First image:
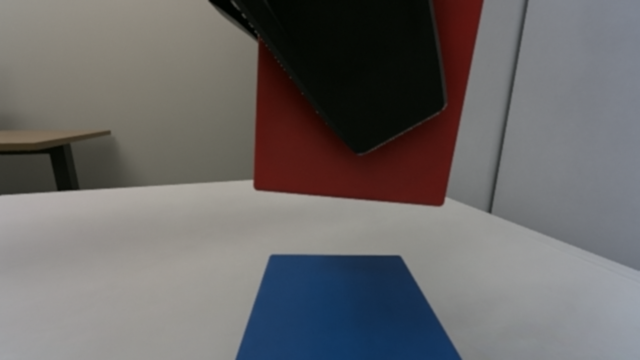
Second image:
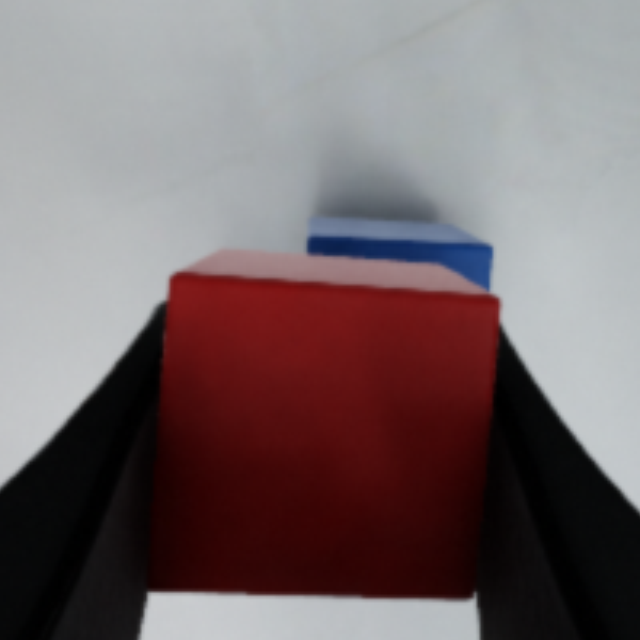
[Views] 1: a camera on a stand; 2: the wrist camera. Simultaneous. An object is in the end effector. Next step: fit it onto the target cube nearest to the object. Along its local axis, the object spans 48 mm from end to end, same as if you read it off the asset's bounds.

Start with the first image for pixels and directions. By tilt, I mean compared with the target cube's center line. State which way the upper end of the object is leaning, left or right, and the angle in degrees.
Right, 4 degrees
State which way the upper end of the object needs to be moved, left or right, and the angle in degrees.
Left, 4 degrees
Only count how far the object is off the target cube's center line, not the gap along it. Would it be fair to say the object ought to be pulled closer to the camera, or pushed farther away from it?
pulled
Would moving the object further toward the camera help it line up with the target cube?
Yes
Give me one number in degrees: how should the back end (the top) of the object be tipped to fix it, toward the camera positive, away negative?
+2°
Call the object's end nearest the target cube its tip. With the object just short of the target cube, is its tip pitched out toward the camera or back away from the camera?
Out toward the camera
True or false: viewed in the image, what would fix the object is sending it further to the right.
True
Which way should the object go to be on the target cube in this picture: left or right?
right
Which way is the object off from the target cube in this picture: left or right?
left
